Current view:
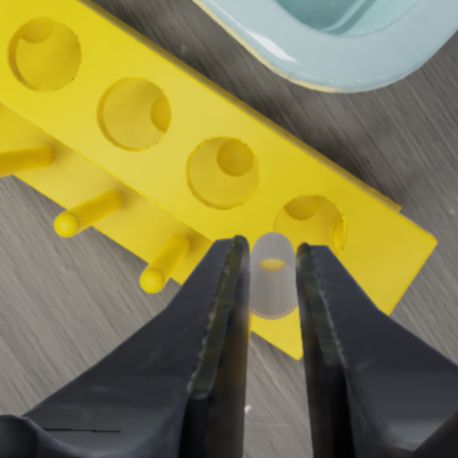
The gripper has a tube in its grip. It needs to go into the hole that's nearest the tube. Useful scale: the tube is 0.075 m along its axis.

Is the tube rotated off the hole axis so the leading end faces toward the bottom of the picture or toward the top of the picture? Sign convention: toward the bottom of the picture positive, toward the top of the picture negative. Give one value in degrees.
5
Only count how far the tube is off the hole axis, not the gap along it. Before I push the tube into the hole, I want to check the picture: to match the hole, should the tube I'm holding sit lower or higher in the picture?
higher
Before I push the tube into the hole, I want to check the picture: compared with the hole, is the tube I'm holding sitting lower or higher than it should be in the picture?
lower
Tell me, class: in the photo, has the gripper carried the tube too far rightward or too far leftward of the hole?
It has carried it too far leftward.
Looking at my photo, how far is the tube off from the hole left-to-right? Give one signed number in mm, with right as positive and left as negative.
-11 mm
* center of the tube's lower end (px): [273, 251]
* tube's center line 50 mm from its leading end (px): [272, 271]
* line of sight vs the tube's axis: 5°
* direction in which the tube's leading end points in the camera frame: [-0.03, 0.06, 1.00]
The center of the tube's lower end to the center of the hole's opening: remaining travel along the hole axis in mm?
Unclear from nearly end-on: about 4 to 29 mm. A look from the side would help.
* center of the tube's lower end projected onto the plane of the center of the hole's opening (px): [273, 242]
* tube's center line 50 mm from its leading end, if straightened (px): [272, 292]
